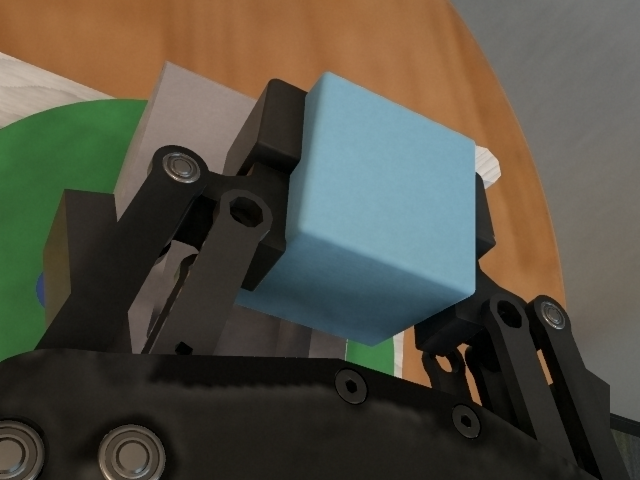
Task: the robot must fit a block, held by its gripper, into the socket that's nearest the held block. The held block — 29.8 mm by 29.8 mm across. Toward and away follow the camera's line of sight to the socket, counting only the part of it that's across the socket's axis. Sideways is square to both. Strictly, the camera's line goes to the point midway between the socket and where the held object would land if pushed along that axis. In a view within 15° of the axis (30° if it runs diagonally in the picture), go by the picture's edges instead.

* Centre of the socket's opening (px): (243, 287)
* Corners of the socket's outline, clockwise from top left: (184, 193), (322, 244), (305, 384), (144, 339)
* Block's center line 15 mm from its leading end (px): (351, 219)
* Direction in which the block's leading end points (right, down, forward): [-0.46, 0.40, 0.79]
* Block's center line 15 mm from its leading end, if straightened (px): (351, 218)
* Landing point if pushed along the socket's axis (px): (288, 275)
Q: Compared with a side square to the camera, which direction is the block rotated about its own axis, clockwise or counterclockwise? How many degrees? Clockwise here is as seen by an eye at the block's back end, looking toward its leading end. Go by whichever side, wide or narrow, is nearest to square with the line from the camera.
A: 35° counterclockwise
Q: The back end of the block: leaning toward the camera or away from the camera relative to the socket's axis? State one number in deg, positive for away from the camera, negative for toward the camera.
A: -1
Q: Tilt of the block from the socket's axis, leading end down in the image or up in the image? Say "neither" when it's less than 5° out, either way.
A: neither
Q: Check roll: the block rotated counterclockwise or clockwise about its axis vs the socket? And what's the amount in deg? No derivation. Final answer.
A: 0°
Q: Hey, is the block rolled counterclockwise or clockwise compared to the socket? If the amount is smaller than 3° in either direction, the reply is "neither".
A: neither
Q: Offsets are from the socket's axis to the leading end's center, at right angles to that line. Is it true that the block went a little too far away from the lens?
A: Yes
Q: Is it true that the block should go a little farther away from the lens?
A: No
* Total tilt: 1°
